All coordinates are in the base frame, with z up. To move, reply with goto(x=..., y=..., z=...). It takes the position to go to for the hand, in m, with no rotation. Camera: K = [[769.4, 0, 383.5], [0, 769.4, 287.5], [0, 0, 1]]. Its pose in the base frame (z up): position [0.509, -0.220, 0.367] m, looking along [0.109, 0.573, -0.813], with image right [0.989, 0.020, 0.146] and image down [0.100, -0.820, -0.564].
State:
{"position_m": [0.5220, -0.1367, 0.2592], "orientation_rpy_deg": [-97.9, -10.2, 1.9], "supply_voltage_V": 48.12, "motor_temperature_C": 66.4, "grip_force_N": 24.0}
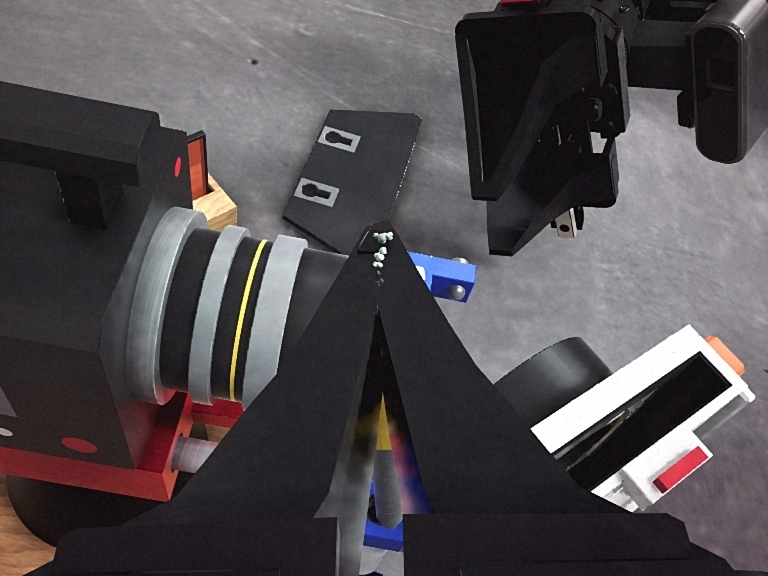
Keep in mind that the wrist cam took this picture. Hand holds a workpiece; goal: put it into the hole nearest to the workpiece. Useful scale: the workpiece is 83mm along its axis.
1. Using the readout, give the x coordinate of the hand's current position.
0.5220 m
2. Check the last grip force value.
24.0 N
